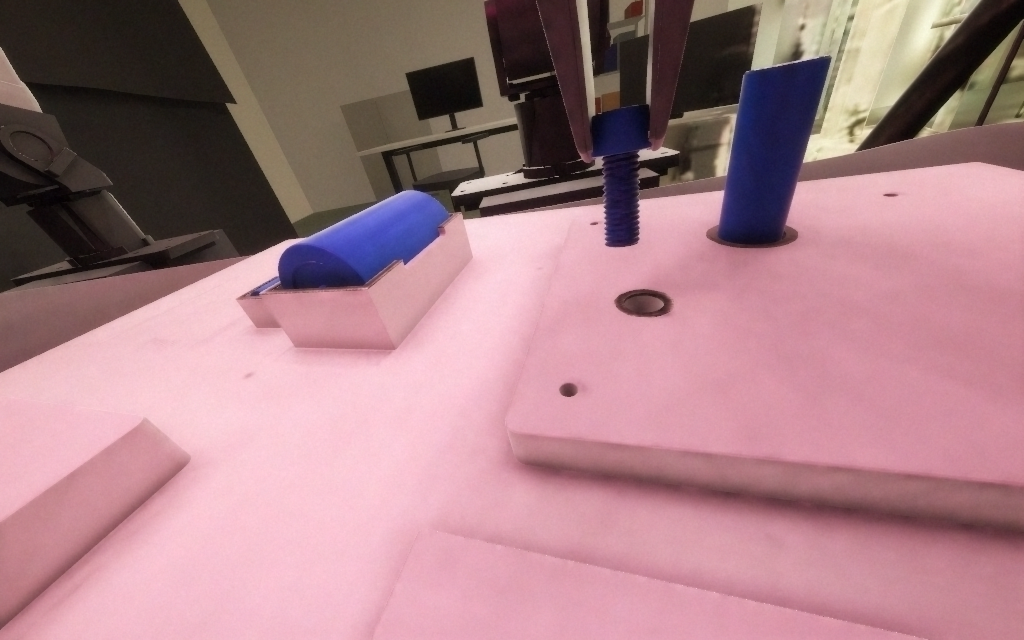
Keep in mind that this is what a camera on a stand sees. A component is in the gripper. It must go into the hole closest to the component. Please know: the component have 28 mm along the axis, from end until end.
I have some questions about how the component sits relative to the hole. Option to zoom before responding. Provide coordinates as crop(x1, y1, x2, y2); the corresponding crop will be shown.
crop(520, 100, 770, 350)
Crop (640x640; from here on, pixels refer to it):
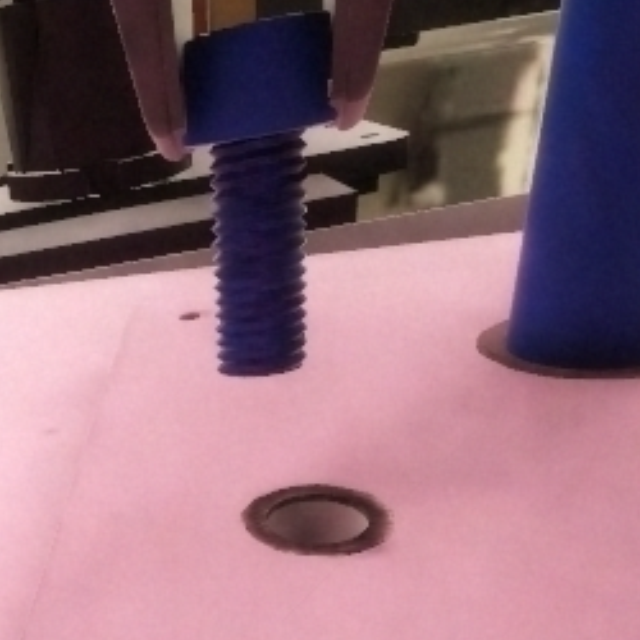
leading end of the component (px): [261, 367]
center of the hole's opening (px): [316, 518]
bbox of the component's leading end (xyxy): [217, 357, 306, 378]
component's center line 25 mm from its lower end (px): [255, 71]
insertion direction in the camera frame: [0.18, 0.83, 0.54]
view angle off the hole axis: 59°
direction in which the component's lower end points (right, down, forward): [0.16, 0.90, 0.41]
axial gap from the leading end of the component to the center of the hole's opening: 11.0 mm
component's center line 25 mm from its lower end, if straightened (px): [261, 70]
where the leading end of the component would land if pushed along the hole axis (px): [260, 468]

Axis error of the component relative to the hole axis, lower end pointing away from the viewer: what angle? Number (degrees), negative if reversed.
-8

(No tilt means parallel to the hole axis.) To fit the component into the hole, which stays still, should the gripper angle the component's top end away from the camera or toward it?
Angle the top end 8 degrees toward the camera.

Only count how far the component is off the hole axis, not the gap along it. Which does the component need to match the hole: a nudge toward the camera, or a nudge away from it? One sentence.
It needs a nudge toward the camera.

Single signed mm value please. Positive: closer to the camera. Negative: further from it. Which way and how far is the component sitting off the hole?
-9.8

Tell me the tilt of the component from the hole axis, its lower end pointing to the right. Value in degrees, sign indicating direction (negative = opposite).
+1
